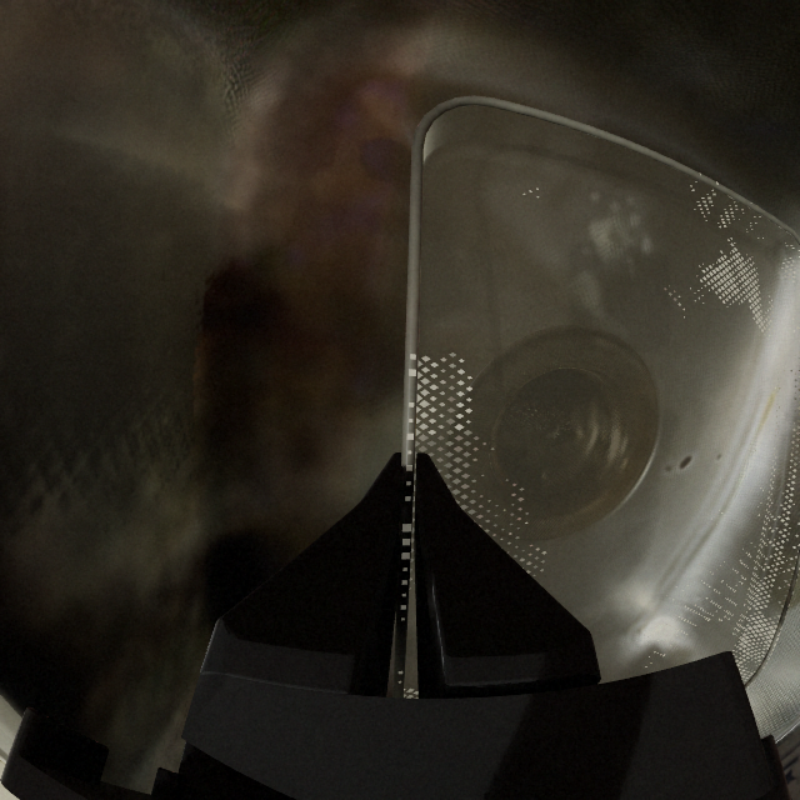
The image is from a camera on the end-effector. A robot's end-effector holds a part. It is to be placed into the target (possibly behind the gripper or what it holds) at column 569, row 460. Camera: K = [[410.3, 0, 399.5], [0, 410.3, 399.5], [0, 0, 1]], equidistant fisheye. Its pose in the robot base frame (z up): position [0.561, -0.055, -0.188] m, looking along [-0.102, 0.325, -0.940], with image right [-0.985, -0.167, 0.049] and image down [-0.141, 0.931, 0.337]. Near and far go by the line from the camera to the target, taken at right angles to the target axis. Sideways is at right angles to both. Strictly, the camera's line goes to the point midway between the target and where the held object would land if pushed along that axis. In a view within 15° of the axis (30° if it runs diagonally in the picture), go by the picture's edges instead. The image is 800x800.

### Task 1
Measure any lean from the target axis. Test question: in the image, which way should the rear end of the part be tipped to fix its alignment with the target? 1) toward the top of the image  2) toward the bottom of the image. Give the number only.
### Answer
2

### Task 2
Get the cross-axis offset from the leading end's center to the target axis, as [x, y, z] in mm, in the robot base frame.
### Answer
[20.2, 13.3, 0.0]

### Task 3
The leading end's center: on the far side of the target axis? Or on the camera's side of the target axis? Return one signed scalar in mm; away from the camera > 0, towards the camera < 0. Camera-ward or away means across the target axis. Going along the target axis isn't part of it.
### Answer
11

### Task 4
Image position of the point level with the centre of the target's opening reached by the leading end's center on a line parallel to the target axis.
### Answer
(610, 440)

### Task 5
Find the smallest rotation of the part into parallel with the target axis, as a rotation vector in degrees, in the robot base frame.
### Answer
[-19, 3, 0]

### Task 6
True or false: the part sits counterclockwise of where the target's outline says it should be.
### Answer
True.

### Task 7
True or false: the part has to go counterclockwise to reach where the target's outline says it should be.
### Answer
False.

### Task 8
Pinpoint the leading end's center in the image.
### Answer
(664, 490)

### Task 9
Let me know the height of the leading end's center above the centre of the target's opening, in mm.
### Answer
50 mm

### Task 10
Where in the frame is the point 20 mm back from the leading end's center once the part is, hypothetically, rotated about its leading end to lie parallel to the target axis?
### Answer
(691, 516)

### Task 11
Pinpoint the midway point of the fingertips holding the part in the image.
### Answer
(410, 469)

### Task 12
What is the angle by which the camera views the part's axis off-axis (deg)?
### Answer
48 deg

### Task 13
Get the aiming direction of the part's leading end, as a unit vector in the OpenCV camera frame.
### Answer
[-0.16, -0.02, 0.99]
